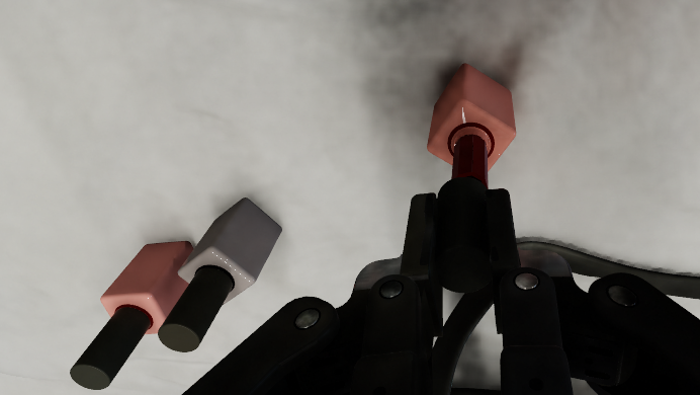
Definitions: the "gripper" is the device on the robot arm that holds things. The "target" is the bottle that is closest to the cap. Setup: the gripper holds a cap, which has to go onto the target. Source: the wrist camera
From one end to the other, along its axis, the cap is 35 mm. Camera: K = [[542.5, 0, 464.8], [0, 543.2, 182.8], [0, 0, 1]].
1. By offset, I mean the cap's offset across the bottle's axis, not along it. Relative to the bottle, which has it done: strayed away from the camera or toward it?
toward

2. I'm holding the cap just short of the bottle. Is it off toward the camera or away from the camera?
It's off toward the camera.

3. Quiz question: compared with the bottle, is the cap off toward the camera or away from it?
Toward it

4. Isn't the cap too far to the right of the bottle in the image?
No

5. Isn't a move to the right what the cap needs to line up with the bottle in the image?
Yes

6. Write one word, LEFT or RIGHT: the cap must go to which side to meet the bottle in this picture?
RIGHT
